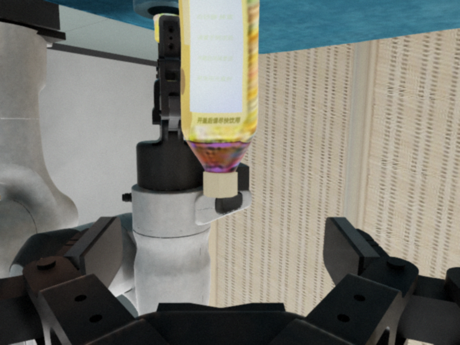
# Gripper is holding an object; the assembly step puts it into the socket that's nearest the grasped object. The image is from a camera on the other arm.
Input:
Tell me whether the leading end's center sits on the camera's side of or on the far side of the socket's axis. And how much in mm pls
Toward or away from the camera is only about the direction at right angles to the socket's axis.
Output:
Can't tell exactly from this view: somewhere between 1 mm to the far side and 16 mm to the far side. I'd look again from closer, or from another side.
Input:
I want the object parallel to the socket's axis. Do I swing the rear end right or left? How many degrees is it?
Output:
1° left
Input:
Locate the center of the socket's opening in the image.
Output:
(166, 12)
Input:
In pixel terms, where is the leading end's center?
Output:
(169, 18)
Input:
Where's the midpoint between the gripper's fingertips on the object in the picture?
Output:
(168, 28)
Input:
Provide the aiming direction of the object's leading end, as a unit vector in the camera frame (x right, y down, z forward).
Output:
[-0.01, -0.99, -0.14]
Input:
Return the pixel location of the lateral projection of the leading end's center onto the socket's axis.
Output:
(166, 16)
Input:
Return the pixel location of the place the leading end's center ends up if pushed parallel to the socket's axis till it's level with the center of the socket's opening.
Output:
(169, 14)
